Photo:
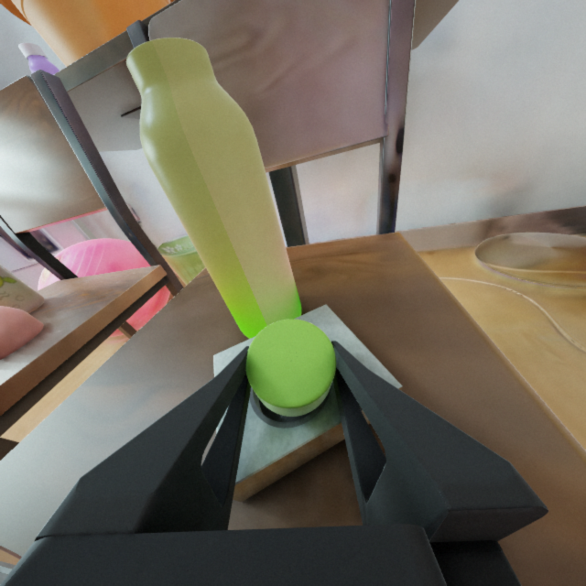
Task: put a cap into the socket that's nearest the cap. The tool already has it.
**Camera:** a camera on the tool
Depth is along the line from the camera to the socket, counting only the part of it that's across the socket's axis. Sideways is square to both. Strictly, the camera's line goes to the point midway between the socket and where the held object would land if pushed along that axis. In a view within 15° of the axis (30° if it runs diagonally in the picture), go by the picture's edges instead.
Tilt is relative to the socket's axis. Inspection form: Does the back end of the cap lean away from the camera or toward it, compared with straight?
The back end leans 14° toward the camera.

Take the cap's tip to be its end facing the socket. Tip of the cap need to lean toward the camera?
Yes

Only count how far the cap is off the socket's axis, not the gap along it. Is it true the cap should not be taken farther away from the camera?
No

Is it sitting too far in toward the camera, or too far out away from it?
Too far in toward the camera

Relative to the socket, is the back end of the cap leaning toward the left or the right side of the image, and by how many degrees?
Toward the right side, 5 degrees

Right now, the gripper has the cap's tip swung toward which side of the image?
Left

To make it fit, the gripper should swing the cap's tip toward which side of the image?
Right

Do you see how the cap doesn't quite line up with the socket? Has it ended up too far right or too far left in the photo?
It's ended up too far right.
